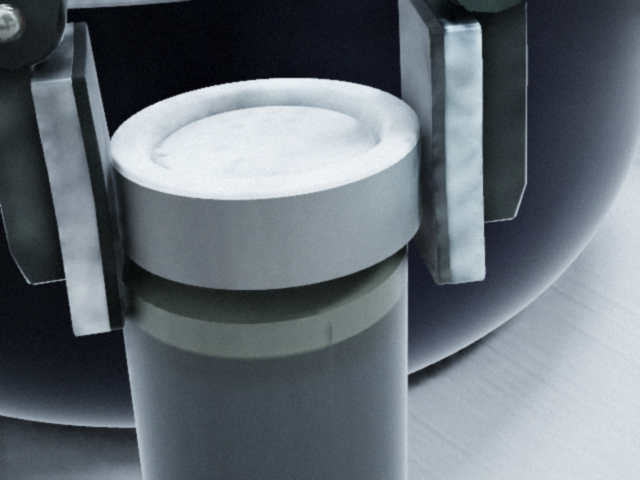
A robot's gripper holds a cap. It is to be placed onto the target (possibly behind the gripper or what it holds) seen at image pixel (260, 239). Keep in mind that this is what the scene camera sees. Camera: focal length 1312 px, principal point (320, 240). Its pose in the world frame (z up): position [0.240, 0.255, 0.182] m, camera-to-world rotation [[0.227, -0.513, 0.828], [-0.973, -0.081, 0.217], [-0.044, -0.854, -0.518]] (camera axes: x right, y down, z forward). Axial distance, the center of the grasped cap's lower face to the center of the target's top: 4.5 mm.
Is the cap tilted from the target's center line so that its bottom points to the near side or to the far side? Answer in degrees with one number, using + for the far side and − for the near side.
-5
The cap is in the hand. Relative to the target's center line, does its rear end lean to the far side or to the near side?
Far side
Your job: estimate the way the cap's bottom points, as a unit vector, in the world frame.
[-0.08, -0.04, -1.00]
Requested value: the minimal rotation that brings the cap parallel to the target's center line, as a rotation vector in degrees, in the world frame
[2, -5, 0]
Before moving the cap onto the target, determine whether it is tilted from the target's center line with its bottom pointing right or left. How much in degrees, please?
1° right
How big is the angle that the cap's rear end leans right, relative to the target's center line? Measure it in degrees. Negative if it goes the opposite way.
-1
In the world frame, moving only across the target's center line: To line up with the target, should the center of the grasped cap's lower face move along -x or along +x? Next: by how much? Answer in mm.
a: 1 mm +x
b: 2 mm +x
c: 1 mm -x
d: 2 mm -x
b
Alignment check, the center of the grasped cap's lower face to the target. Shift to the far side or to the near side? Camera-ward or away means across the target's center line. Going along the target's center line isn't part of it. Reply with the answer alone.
Far side
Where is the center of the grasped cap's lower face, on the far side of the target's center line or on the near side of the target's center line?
Near side
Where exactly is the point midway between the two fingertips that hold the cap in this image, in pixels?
(278, 288)
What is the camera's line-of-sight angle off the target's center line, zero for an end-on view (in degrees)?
59
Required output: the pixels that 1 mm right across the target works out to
7.3
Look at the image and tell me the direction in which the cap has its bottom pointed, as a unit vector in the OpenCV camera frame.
[0.06, 0.90, 0.44]
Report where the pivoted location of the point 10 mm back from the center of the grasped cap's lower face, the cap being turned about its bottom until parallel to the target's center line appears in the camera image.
(266, 152)
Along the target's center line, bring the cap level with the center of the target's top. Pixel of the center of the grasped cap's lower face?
(273, 247)
